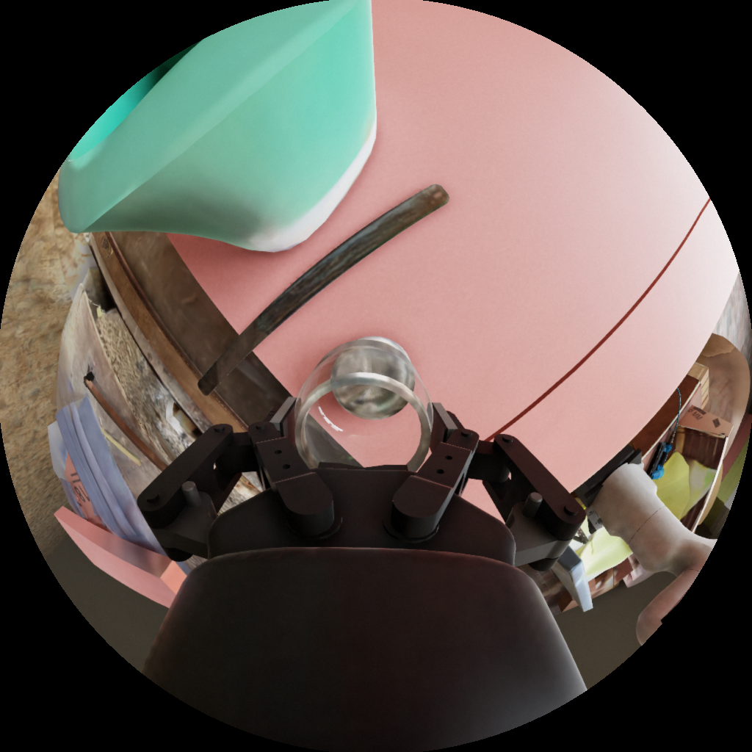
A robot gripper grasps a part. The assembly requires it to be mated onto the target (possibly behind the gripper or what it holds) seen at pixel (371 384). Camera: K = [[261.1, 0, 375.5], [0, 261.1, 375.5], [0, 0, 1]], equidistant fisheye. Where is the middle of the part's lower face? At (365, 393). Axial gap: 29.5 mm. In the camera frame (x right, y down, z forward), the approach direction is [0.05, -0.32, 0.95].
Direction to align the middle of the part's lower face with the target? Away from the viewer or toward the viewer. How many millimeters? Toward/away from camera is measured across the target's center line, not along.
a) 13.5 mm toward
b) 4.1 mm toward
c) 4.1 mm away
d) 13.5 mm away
c

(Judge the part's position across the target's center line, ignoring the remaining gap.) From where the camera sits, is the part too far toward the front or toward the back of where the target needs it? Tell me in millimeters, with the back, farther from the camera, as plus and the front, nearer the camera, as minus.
-4.1 mm

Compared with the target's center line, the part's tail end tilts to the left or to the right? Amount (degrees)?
right, 4 deg

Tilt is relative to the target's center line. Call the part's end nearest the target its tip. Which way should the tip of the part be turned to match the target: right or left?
Right

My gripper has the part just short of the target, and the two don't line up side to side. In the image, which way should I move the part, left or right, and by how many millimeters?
Right, 3.3 mm

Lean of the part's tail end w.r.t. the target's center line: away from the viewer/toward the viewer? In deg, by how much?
toward, 1 deg
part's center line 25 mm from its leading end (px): (364, 408)
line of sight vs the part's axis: 22 deg
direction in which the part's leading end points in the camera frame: [-0.01, -0.31, 0.95]
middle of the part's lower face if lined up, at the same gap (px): (368, 399)
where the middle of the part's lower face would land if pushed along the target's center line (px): (368, 378)
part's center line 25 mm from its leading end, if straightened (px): (361, 409)
